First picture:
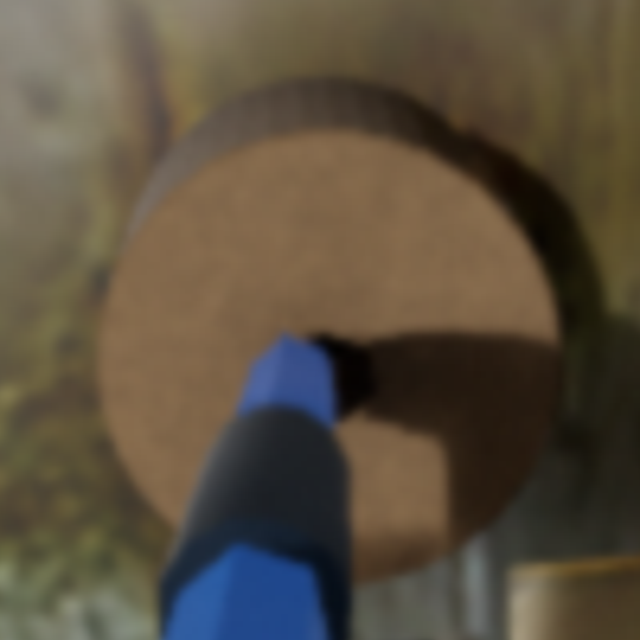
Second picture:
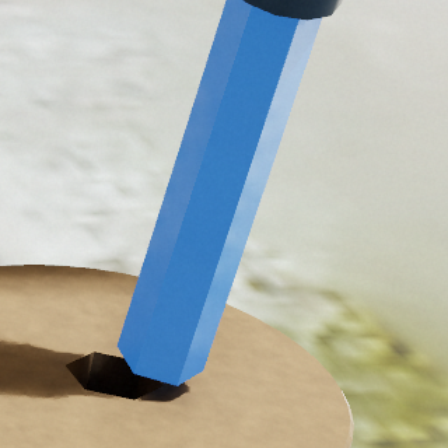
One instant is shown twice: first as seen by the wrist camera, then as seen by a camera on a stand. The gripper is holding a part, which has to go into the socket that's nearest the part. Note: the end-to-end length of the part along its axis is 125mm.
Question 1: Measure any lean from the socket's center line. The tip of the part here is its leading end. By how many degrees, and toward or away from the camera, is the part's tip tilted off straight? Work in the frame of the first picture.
8 degrees, away from the camera.
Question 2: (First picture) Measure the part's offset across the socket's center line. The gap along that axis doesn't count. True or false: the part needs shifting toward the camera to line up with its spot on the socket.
False
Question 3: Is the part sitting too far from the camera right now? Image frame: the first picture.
No
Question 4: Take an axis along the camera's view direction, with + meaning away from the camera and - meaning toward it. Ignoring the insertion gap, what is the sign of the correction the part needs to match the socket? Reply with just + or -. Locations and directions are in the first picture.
+
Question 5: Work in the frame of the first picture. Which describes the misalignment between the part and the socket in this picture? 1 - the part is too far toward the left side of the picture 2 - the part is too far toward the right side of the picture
1
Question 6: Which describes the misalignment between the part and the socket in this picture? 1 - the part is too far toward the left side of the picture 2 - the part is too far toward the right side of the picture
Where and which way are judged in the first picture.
1
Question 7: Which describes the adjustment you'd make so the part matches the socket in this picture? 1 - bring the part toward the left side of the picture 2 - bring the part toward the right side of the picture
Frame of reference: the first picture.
2
